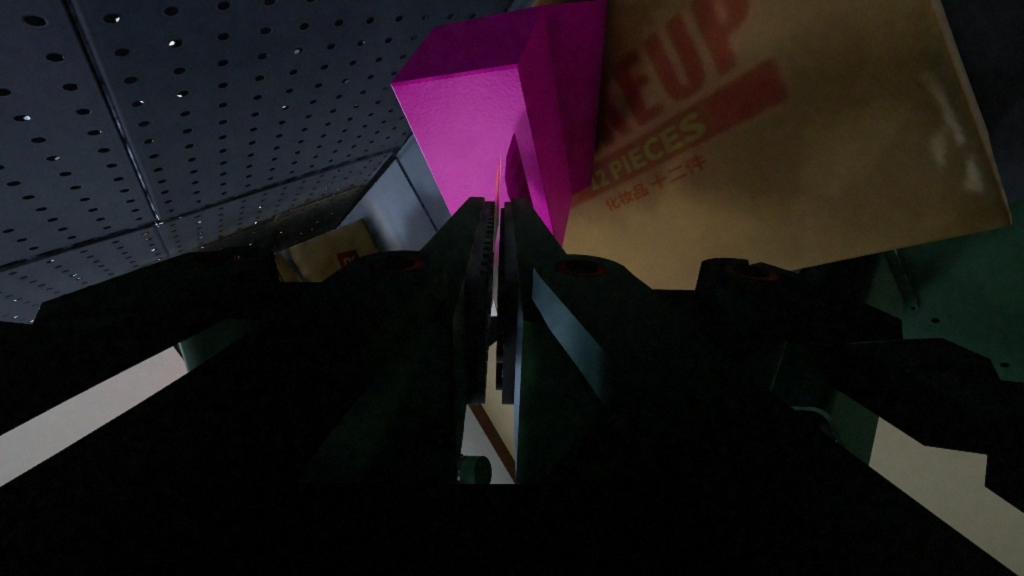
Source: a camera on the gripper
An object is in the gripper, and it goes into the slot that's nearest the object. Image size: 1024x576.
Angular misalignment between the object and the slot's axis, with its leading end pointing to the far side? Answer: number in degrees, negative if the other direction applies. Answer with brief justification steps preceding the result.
If it were straight, the object would be seen about 46° from end-on
It's seen about 28° from end-on
Its rear end leans 46 - 28 = 18° to the near side, so its leading end points to the far side
So: 18
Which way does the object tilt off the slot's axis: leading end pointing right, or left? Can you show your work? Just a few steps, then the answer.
Leading end at (509,220)
10 mm back along its center line: (509,233)
If it were straight, that would be at (503,239)
The difference has a component of 4.1 px right
At about 2.75 px/mm, that's 4.1 / 2.75 = 1.5 mm
Its rear end leans asin(1.5 / 10) = 9° that way, so its leading end points left
So: left
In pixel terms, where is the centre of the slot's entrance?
(518,194)
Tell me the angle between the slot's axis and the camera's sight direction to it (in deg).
42 degrees
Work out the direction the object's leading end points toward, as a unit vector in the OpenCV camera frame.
[-0.01, -0.61, 0.79]
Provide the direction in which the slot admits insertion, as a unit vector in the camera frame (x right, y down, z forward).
[0.22, -0.79, 0.57]
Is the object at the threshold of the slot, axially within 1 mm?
no
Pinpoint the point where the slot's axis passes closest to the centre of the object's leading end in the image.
(510,221)
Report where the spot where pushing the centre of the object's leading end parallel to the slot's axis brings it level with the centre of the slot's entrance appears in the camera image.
(517,193)
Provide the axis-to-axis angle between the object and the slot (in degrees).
21 degrees
